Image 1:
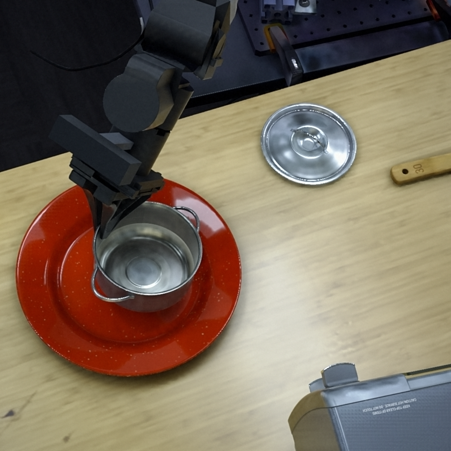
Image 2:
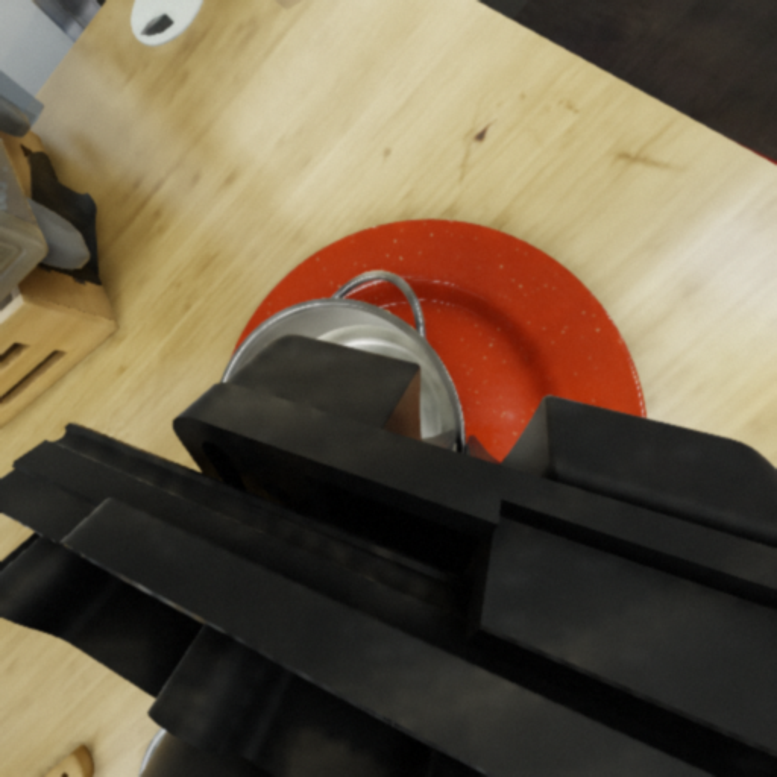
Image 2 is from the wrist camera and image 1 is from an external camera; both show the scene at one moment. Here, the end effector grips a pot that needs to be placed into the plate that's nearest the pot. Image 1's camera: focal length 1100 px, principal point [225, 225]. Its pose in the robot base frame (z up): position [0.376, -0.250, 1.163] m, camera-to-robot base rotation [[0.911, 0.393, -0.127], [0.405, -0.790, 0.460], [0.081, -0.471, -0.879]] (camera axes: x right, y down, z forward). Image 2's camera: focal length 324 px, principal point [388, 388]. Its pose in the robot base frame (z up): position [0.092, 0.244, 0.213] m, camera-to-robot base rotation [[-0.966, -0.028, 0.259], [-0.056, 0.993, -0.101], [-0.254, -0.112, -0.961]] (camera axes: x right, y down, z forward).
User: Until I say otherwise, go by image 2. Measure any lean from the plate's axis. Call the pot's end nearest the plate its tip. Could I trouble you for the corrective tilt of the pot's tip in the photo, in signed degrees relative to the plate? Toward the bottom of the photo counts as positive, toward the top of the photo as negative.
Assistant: +6°

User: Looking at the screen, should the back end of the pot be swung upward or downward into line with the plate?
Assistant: upward

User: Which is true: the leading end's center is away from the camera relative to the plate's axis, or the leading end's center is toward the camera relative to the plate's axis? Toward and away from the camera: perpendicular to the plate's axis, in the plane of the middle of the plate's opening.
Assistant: away

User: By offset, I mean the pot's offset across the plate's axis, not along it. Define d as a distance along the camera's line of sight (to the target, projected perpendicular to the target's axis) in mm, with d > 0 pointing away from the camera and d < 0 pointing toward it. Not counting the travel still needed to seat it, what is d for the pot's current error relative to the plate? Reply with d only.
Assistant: 17.2

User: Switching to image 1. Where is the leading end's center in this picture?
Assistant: [143, 271]

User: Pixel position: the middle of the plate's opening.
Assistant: [129, 268]

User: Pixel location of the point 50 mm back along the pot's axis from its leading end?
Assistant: [147, 249]

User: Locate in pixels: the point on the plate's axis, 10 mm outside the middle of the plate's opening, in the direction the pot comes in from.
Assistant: [129, 264]

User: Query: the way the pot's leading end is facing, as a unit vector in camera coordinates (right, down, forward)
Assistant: [-0.15, 0.54, 0.83]

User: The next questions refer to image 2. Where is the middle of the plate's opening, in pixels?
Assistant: [397, 424]

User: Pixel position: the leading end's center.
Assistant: [366, 424]

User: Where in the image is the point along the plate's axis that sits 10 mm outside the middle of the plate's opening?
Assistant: [393, 424]

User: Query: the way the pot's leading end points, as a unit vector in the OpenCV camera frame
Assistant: [0.29, 0.01, 0.96]

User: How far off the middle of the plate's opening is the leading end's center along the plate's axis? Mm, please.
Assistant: Can't tell exactly from this far: roughly 2 to 22 mm. A closer look would settle it.

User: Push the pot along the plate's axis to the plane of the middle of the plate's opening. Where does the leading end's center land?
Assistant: [369, 424]

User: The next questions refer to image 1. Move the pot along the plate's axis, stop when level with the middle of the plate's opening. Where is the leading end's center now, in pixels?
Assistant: [143, 273]
